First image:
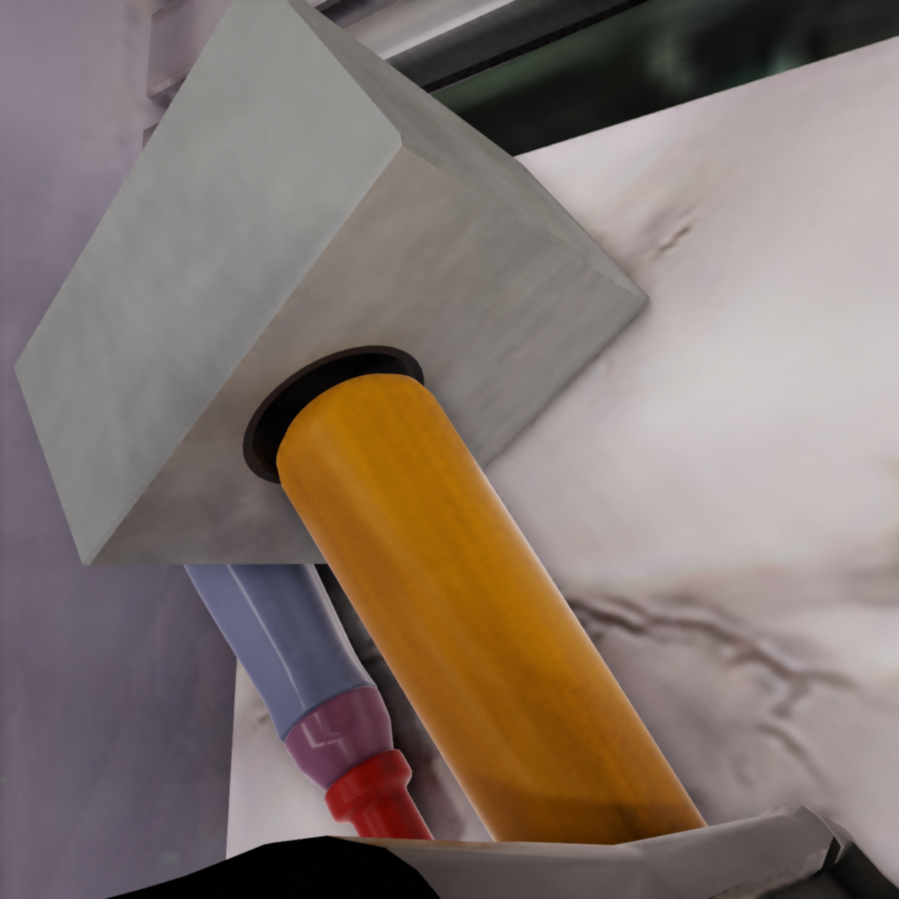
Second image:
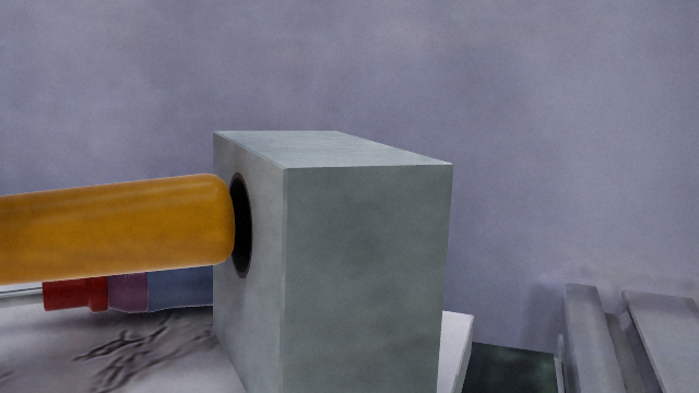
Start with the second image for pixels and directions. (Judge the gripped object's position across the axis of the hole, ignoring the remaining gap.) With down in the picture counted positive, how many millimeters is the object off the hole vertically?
-1.8 mm

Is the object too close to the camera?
Yes.

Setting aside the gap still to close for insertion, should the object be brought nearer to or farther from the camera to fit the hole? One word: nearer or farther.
farther

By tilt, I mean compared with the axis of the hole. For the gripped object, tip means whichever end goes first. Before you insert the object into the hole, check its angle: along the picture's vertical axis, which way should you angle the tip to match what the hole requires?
Down

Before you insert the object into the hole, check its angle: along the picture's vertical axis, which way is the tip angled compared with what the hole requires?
Up

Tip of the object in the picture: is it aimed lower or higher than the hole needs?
higher

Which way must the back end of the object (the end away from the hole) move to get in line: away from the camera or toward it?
Toward it
